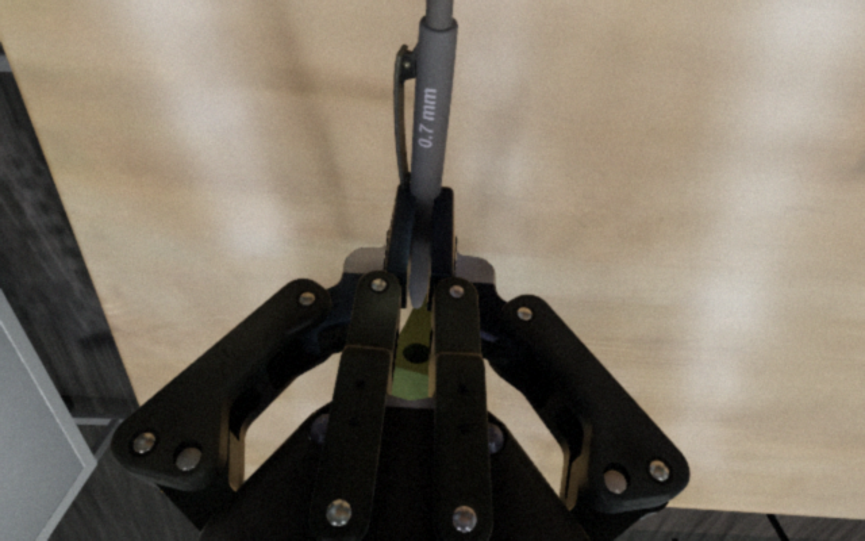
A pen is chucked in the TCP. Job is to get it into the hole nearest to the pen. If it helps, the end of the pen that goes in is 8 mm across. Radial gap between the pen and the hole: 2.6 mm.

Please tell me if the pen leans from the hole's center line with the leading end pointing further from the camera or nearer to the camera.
Further
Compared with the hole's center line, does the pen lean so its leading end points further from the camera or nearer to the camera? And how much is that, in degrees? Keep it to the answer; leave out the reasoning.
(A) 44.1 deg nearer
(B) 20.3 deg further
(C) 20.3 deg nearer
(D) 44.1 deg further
B
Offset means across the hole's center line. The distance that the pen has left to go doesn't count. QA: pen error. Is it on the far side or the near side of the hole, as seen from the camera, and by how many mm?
Far side, 7.5 mm
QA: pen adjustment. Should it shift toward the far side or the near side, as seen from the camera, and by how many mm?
Near side, 7.5 mm
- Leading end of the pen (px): (416, 305)
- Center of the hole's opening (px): (417, 353)
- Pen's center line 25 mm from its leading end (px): (418, 273)
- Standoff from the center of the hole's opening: 22.0 mm
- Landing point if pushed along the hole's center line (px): (413, 341)
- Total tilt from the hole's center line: 20.4 deg
